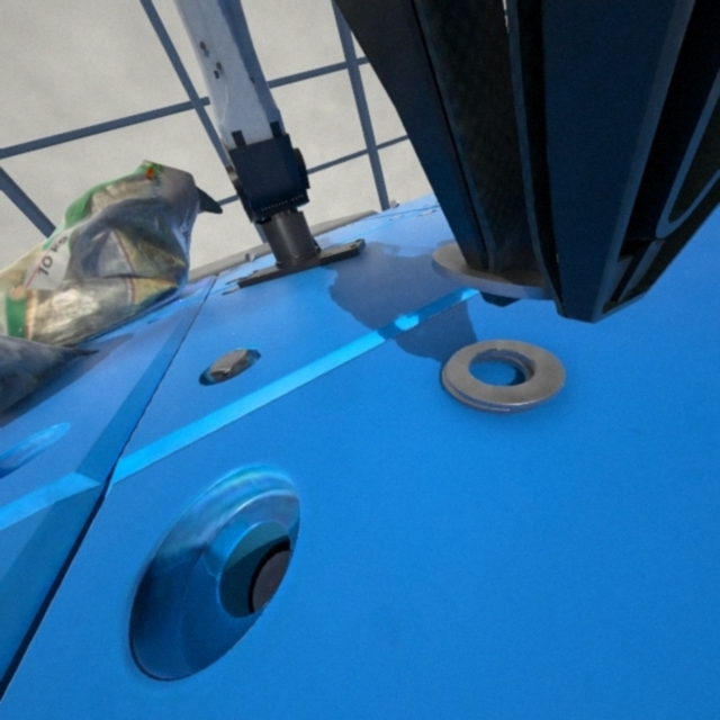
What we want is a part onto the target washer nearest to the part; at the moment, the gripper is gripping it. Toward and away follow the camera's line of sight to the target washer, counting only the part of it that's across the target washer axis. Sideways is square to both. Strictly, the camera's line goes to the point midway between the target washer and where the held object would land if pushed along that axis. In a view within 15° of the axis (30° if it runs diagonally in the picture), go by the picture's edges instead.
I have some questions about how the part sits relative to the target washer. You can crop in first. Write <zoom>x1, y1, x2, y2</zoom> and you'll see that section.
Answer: <zoom>370, 200, 720, 550</zoom>
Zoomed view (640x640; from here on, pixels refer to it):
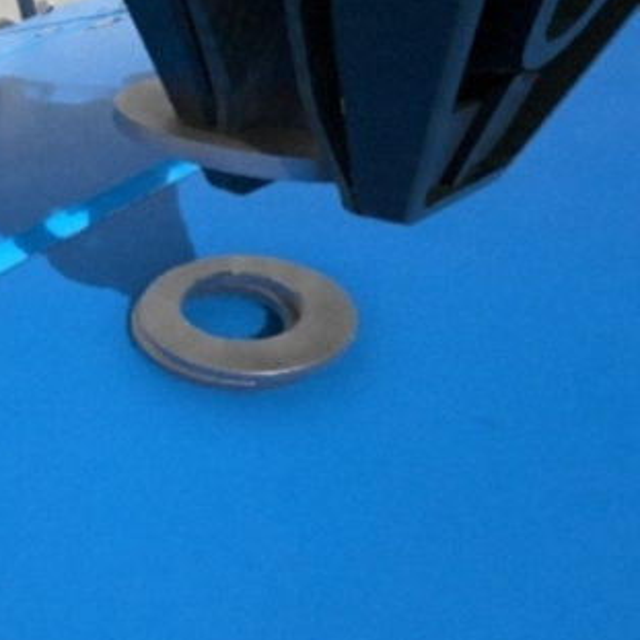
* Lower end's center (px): (247, 130)
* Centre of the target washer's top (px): (237, 302)
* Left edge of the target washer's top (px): (139, 298)
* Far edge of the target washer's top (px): (239, 251)
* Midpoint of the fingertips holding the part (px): (339, 157)
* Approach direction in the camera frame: [0.28, 0.80, 0.54]
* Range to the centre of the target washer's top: 8.2 cm
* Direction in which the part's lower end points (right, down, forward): [-0.01, 0.79, 0.61]
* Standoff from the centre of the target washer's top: 31 mm
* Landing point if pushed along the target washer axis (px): (237, 333)
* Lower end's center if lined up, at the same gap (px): (246, 109)
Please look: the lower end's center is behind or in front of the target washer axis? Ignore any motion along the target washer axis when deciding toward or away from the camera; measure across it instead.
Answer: In front
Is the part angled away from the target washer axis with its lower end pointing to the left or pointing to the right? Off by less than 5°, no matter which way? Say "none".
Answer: Left
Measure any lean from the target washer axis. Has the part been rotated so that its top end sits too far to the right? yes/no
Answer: yes
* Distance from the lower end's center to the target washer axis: 8 mm
